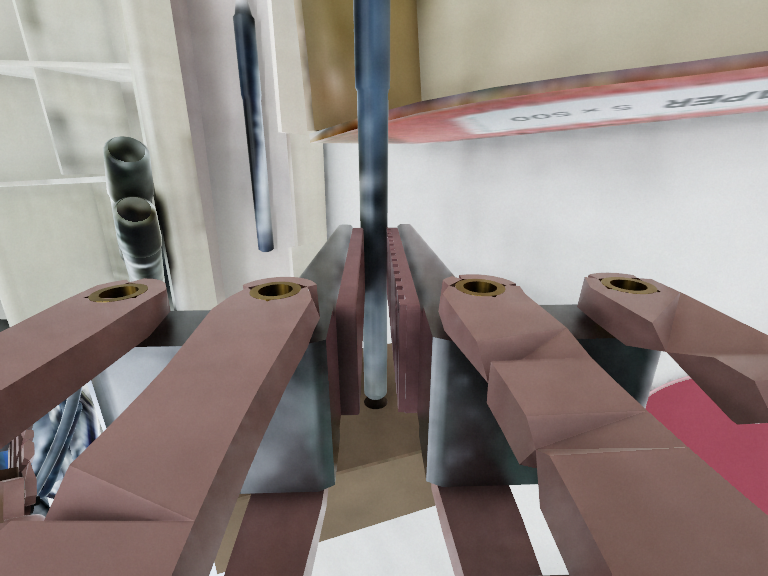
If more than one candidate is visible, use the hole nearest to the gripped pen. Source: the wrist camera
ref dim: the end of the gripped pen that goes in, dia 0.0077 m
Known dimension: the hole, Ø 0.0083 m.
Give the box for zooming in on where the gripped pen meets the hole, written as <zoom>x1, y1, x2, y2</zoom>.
<zoom>300, 290, 450, 440</zoom>
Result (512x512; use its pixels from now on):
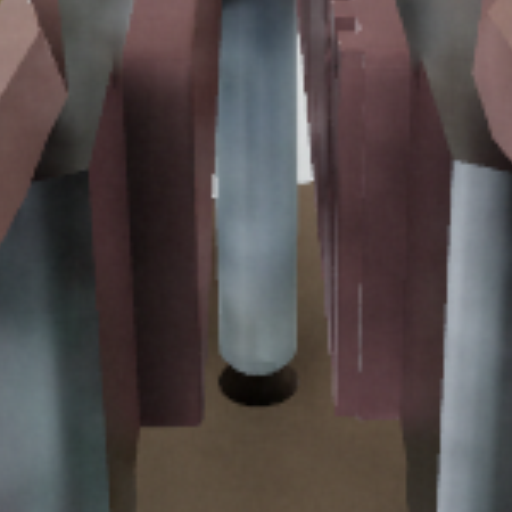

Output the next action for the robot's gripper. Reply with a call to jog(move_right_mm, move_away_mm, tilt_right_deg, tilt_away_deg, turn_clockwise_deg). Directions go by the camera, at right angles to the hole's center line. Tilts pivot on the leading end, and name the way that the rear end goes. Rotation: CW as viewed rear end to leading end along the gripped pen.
jog(0.0, 2.5, 1, 4, 0)
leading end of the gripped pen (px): (258, 355)
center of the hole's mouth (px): (258, 381)
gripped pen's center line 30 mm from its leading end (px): (255, 94)
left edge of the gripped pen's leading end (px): (219, 355)
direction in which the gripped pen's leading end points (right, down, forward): [0.00, 0.91, 0.42]
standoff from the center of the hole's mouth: 5.0 mm
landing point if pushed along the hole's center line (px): (258, 396)
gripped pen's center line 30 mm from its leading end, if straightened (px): (259, 83)
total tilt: 4 deg
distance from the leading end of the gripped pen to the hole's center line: 2.5 mm
